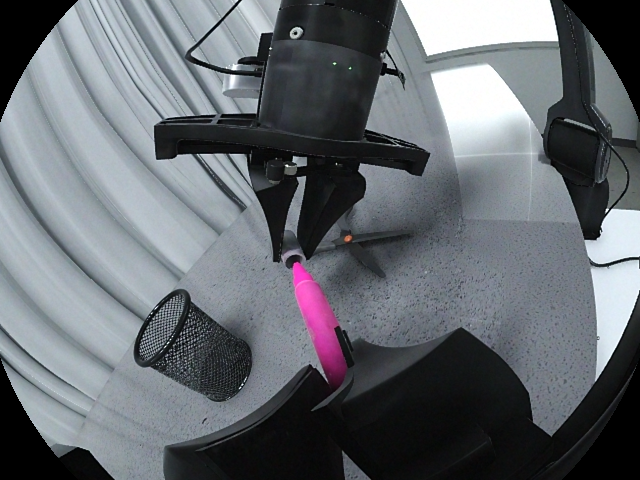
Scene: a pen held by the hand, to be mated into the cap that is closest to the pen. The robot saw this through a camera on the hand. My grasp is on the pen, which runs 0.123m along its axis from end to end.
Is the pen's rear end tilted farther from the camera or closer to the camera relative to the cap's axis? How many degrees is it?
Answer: 2 degrees farther
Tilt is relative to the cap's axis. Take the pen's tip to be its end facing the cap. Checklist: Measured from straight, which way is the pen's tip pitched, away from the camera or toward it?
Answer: The tip is pitched 2° toward the camera.
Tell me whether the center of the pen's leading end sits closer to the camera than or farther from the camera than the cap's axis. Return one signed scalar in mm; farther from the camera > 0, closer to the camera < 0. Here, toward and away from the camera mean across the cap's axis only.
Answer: -2
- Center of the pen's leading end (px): (295, 263)
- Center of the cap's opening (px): (294, 262)
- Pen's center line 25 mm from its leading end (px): (306, 289)
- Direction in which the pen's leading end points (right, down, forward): [-0.32, -0.52, 0.79]
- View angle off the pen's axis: 40 degrees
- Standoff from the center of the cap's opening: 4 mm
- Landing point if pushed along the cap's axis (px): (294, 259)
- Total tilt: 2 degrees
